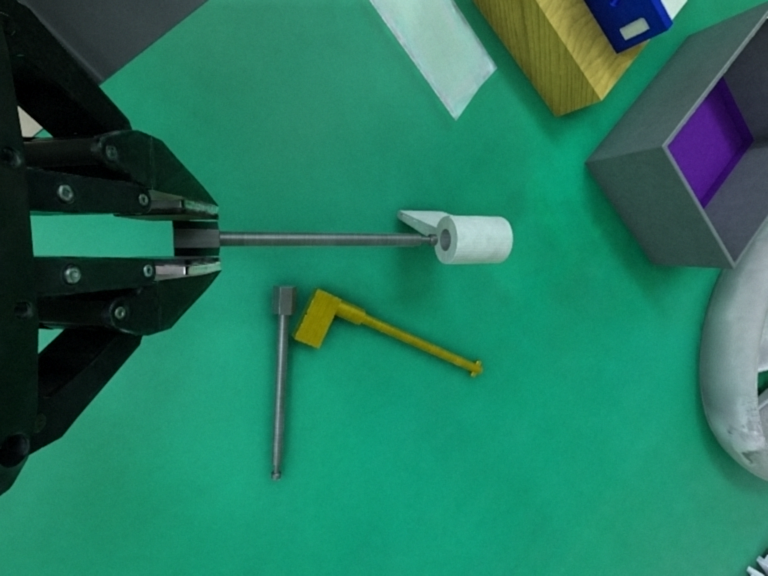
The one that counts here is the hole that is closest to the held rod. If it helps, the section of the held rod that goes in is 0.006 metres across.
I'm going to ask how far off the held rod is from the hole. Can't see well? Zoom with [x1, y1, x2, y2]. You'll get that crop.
[360, 190, 470, 300]
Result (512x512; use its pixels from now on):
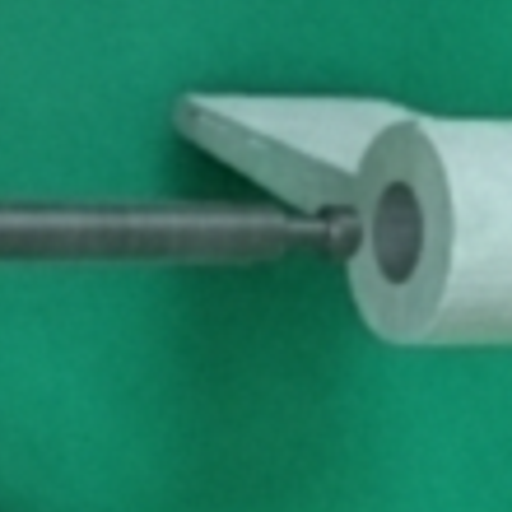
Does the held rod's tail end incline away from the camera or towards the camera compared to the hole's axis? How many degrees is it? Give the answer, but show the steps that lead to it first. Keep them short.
If it were straight, the held rod would be seen about 62° from end-on
It's seen about 56° from end-on
Its tail end leans 62 - 56 = 6° towards the camera, so its leading end points away from the camera
Answer: towards, 6°
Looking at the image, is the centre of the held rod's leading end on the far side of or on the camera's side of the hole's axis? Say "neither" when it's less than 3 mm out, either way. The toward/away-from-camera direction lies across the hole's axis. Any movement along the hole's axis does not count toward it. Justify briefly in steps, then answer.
Leading end at (352, 232), hole at (397, 232)
Gap along the axis ≈ 6.3 mm
Pushed straight in, it lands at (405, 232)
Its miss has a component of 7.9 px towards the camera
Scale that way ≈ 4.57 px/mm
Offset = 7.9 / 4.57 = 1.7 mm
Answer: neither
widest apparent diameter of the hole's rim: 104 px
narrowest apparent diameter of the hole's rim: 51 px
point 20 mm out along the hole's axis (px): (229, 232)
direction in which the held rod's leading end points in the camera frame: [0.89, -0.05, 0.45]
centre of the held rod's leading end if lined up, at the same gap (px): (345, 232)
